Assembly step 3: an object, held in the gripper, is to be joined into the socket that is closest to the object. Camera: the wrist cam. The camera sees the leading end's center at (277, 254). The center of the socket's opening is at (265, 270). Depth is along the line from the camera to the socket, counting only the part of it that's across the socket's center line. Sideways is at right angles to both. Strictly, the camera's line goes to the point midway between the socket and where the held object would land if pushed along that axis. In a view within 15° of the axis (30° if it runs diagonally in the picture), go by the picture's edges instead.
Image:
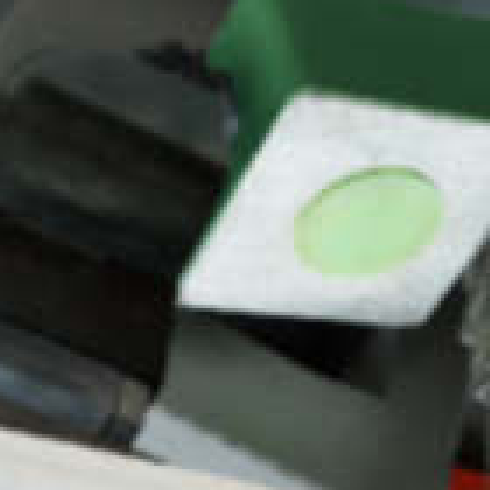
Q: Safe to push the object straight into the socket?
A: Not yet. Twist the object 30 deg clockwise, as seen from its rear end. Then slide it straight in.
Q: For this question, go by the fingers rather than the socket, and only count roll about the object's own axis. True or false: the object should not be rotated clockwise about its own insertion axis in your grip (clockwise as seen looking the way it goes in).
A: False
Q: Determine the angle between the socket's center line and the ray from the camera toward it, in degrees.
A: 49
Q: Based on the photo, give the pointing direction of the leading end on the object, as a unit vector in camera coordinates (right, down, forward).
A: [-0.43, 0.72, 0.55]
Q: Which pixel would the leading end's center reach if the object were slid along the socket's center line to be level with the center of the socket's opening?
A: (266, 271)
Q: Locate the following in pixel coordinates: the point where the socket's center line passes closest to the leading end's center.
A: (276, 253)
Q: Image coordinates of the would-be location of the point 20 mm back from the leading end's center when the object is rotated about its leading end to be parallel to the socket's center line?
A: (344, 151)
